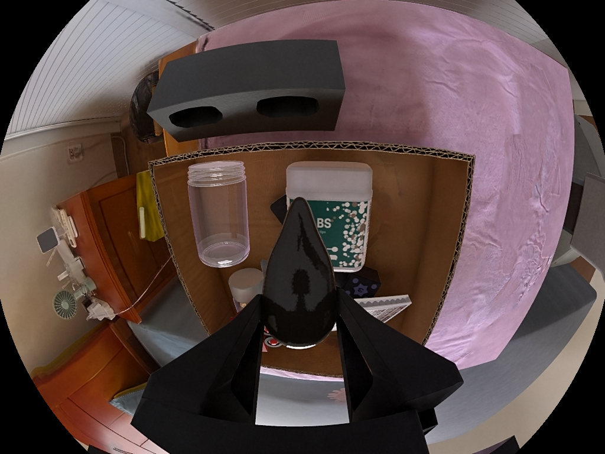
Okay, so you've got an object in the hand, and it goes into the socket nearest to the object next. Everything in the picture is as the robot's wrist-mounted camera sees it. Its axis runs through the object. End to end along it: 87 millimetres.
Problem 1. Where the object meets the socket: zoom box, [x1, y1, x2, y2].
[160, 60, 500, 400]
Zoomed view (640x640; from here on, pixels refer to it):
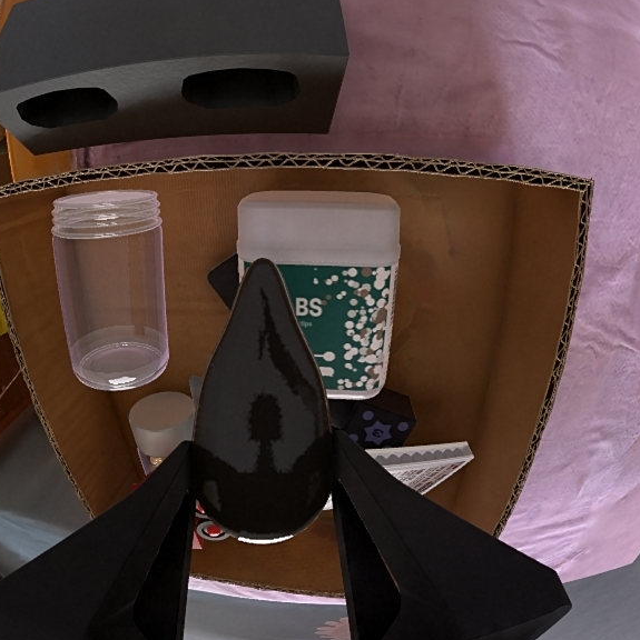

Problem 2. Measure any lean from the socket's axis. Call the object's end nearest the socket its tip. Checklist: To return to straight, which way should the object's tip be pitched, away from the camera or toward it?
The tip should be pitched 6° toward the camera.

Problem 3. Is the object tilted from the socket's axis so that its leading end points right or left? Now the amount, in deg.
1 degree right

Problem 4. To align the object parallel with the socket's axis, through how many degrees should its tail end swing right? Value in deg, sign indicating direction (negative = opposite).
1

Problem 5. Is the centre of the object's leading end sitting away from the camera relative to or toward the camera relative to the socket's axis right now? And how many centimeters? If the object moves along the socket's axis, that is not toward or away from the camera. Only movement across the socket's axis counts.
0.8 cm away

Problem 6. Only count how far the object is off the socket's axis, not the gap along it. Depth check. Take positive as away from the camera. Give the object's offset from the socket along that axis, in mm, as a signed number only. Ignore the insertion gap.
+8
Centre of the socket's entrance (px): (240, 88)
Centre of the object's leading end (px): (263, 259)
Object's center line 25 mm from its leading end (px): (262, 338)
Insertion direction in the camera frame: [-0.01, -0.99, 0.11]
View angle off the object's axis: 69 degrees
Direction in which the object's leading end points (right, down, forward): [0.00, -0.97, 0.22]
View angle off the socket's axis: 52 degrees
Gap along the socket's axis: 6.0 cm
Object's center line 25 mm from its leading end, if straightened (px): (264, 339)
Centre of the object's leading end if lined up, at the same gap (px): (238, 252)
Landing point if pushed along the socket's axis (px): (261, 102)
